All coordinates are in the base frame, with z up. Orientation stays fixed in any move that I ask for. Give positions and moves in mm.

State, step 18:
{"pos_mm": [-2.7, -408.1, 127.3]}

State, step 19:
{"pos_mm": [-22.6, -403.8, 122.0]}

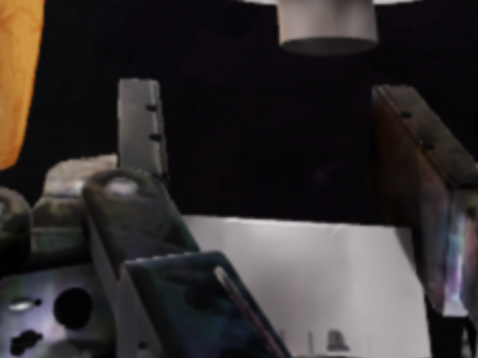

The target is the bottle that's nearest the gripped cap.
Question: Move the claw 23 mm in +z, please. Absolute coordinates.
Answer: [-22.6, -403.8, 145.0]
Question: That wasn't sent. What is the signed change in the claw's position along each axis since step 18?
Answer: [-19.9, 4.3, -5.3]
